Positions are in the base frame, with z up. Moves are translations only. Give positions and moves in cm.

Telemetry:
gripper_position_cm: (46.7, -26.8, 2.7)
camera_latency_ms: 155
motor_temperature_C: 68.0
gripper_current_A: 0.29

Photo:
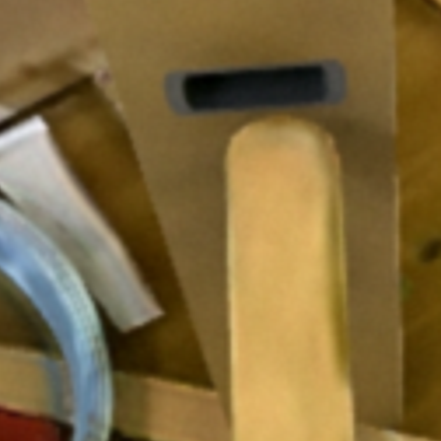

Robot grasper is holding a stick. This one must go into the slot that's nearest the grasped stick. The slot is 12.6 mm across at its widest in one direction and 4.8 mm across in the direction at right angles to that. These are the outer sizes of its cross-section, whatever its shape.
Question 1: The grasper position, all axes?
(46.7, -26.8, 2.7)
